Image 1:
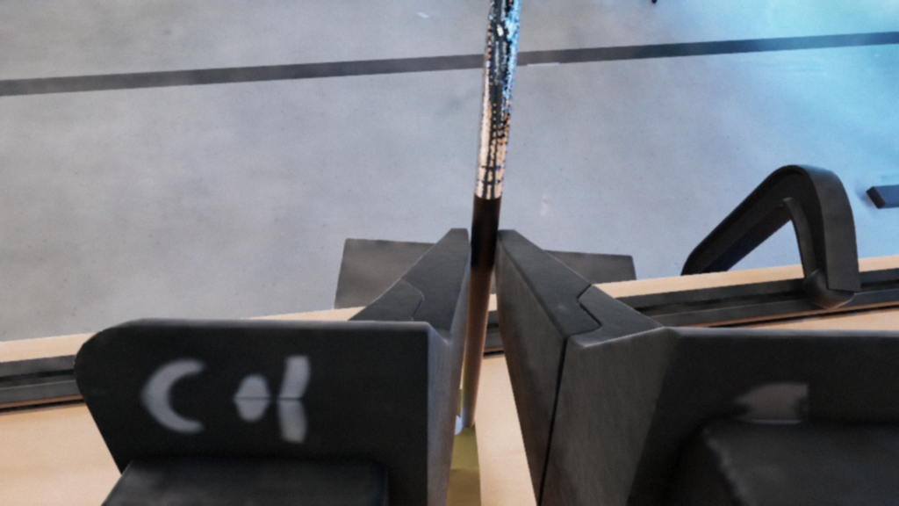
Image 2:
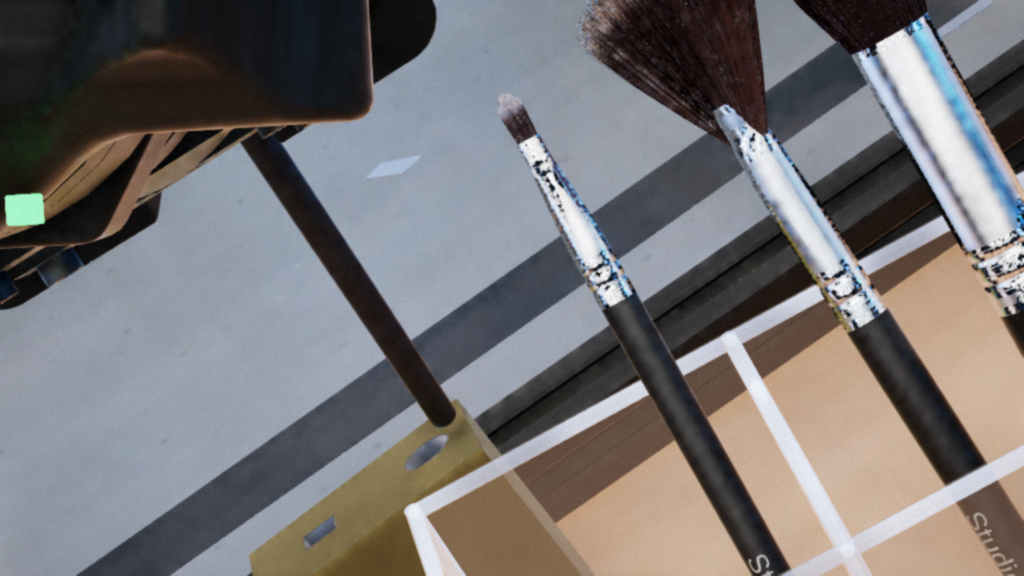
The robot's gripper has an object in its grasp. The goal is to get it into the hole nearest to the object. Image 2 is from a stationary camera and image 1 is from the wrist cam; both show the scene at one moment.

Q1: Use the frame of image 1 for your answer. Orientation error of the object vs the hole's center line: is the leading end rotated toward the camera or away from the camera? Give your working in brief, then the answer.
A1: Leading end at (467, 423)
50 mm back along its center line: (474, 342)
If it were straight, that would be at (460, 338)
The difference has a component of 4.7 px toward the camera
At about 2.84 px/mm, that's 4.7 / 2.84 = 1.7 mm
Its tail end leans asin(1.7 / 50) = 2° that way, so its leading end points away from the camera
Answer: away
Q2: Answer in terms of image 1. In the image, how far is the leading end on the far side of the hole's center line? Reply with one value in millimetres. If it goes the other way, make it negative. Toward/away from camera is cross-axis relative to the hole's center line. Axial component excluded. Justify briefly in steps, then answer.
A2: Image 1: leading end at (467, 423), hole at (450, 424)
Image 2: leading end at (447, 422), hole at (426, 452)
Let g be the gap along the axis, d the offset away from image 1's camera, and s the offset to the right in image 1
s ≈ 6.2 mm
In image 1 it looks -0.4 mm out along the axis: 0.46 g + 0.89 d - 0.03 s = -0.4
In image 2 it looks 1.7 mm out along the axis: 0.95 g + 0.31 d - 0.02 s = 1.7
Solving: g = 2.4 mm, d = -1.5 mm
Answer: -1.5
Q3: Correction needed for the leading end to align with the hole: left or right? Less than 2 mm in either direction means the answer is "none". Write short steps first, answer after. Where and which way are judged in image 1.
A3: Leading end at (467, 423), hole at (450, 424)
Gap along the axis ≈ 2.4 mm
Pushed straight in, it lands at (467, 426)
Its miss has a component of 17.0 px right
Scale that way ≈ 2.74 px/mm
Offset = 17.0 / 2.74 = 6.2 mm
Answer: left
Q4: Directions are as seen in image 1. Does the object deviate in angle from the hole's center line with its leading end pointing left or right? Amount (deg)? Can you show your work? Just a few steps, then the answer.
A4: Leading end at (467, 423)
50 mm back along its center line: (474, 342)
If it were straight, that would be at (460, 338)
The difference has a component of 13.0 px right
At about 3.47 px/mm, that's 13.0 / 3.47 = 3.7 mm
Its tail end leans asin(3.7 / 50) = 4° that way, so its leading end points left
Answer: 4 degrees left
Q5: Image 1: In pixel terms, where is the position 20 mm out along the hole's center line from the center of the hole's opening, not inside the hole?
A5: (446, 395)
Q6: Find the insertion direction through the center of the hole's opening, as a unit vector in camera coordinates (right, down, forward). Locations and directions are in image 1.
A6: [0.06, 0.73, 0.68]
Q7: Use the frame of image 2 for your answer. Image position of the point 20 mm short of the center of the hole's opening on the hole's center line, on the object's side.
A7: (358, 366)
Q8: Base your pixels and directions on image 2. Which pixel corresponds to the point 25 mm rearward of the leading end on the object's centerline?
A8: (372, 309)
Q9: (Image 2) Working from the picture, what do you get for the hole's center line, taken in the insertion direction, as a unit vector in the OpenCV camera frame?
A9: [0.58, 0.76, 0.29]
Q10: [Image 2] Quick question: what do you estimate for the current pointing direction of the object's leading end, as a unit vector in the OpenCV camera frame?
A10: [0.51, 0.80, 0.32]
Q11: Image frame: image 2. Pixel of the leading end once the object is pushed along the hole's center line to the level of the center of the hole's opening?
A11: (455, 432)
